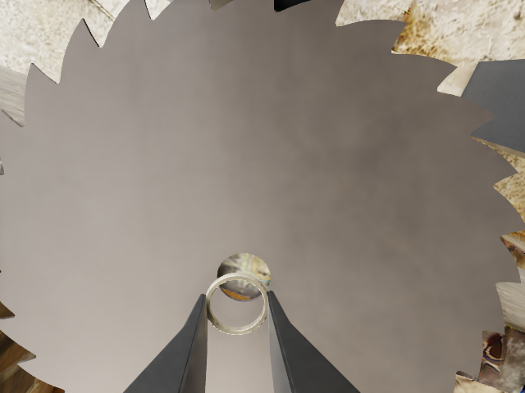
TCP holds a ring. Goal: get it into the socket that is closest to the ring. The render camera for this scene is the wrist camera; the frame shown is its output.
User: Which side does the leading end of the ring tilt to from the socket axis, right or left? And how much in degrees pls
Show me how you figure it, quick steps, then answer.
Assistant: Leading end at [237, 302]
10 mm back along its center line: [237, 312]
If it were straight, that would be at [235, 314]
The difference has a component of 1.7 px right
At about 2.22 px/mm, that's 1.7 / 2.22 = 0.8 mm
Its back end leans asin(0.8 / 10) = 5° that way, so its leading end points left
Answer: left, 5°
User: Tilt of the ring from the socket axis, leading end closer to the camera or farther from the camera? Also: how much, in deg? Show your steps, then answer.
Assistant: Leading end at [237, 302]
10 mm back along its center line: [237, 312]
If it were straight, that would be at [235, 314]
The difference has a component of 1.9 px closer to the camera
At about 1.93 px/mm, that's 1.9 / 1.93 = 1.0 mm
Its back end leans asin(1.0 / 10) = 6° that way, so its leading end points farther from the camera
Answer: farther, 6°
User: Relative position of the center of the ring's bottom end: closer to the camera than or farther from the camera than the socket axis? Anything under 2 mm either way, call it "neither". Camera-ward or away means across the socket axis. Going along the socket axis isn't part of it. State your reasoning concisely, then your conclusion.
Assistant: Leading end at [237, 302], socket at [243, 277]
Gap along the axis ≈ 36.5 mm
Pushed straight in, it lands at [243, 267]
Its miss has a component of 9.9 px closer to the camera
Scale that way ≈ 1.6 px/mm
Offset = 9.9 / 1.6 = 6.2 mm
Answer: closer
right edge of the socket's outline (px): [270, 282]
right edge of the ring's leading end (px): [268, 306]
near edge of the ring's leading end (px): [242, 272]
